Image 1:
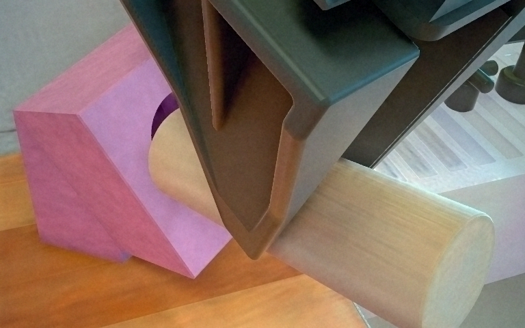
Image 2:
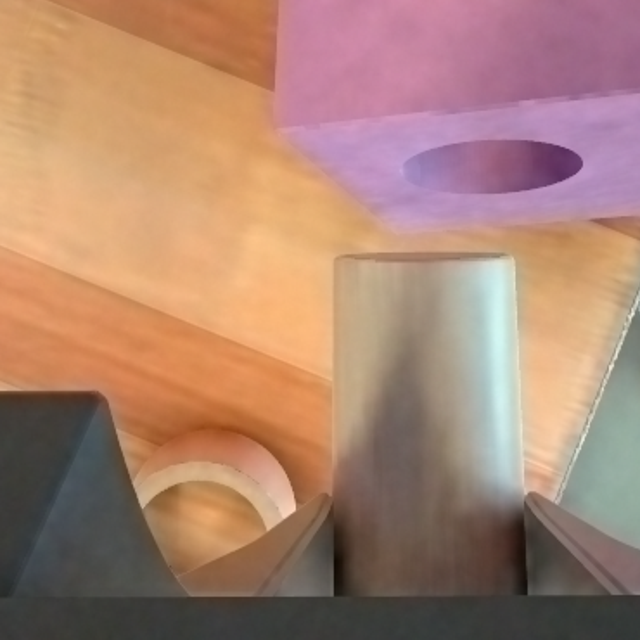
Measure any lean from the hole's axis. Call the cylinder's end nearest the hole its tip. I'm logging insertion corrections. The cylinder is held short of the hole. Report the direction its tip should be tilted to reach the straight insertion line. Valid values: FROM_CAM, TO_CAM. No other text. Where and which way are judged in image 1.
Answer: FROM_CAM

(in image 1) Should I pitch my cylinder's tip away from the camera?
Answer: Yes.

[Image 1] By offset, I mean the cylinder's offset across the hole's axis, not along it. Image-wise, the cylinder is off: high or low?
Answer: Low

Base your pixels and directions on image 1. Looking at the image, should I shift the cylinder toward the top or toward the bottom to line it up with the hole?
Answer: Shift it toward the top of the image.

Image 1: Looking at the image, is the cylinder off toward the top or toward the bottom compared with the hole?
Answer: It's off toward the bottom of the image.

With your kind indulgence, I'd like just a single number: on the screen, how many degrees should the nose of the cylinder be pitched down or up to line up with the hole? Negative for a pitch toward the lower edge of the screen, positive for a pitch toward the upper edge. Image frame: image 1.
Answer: -13°

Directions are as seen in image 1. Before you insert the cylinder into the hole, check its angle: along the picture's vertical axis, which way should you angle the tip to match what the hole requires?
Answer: Down

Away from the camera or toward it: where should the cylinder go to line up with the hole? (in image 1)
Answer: Away from it
